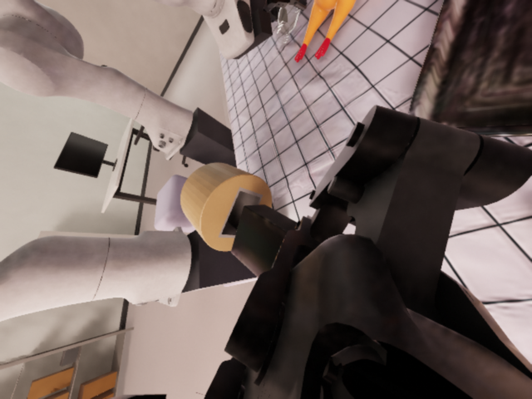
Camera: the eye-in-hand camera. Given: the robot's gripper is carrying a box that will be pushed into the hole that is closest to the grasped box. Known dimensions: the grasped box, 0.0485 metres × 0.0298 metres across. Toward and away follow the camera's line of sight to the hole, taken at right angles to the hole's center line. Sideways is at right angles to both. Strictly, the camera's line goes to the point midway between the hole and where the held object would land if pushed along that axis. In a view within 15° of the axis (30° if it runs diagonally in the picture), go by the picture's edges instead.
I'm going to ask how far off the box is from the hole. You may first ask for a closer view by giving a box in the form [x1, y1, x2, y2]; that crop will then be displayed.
[180, 150, 290, 260]
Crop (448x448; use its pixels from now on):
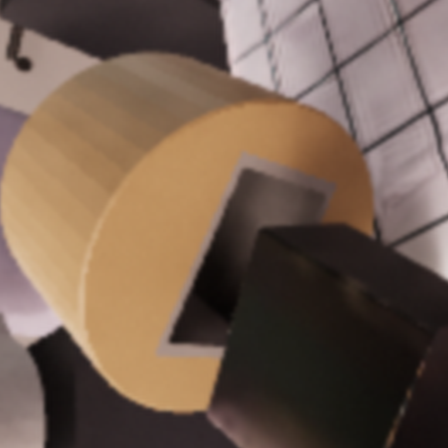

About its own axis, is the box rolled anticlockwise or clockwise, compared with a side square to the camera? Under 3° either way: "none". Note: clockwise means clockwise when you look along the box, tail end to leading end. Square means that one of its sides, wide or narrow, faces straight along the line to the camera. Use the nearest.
Anticlockwise

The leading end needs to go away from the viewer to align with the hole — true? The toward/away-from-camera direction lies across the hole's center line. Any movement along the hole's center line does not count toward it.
Yes

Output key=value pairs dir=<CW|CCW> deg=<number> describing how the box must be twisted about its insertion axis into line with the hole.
dir=CW deg=11

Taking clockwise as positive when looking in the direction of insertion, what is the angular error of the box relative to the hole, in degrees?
-11°

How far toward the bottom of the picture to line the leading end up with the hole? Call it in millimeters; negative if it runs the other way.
-6.1

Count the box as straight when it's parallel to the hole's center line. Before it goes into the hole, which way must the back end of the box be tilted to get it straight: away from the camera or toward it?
The back end must be tilted 5° toward the camera.

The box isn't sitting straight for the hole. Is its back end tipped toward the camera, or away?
Away

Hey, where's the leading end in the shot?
(276, 314)

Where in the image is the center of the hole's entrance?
(251, 264)

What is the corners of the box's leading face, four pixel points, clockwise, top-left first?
(256, 222), (344, 221), (293, 388), (202, 415)

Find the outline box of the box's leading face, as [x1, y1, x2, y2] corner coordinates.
[202, 221, 344, 415]

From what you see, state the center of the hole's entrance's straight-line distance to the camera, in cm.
17.6 cm

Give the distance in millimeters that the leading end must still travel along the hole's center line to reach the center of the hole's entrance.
21.2 mm

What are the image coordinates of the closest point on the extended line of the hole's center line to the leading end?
(299, 299)

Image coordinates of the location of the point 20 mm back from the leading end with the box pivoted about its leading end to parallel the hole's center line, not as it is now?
(329, 356)

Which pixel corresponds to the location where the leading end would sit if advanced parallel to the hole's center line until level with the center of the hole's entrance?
(230, 277)
